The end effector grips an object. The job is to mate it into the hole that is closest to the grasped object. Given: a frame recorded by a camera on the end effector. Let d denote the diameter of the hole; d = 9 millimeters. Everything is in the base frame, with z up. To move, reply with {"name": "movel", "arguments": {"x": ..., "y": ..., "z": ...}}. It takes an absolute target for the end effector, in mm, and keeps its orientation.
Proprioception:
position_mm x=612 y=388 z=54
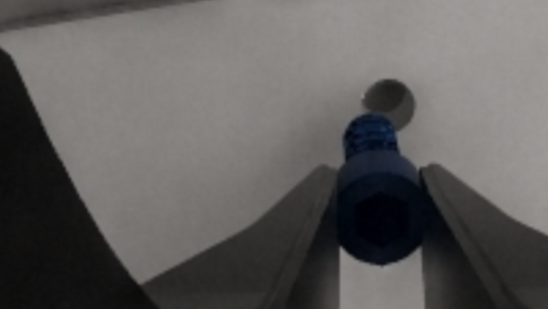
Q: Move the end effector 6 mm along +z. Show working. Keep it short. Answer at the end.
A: Now at x=612 y=388 z=54
Move by x=0 y=0 z=6
x: 612 + 0 = 612
y: 388 + 0 = 388
z: 54 + 6 = 60
=> {"name": "movel", "arguments": {"x": 612, "y": 388, "z": 60}}
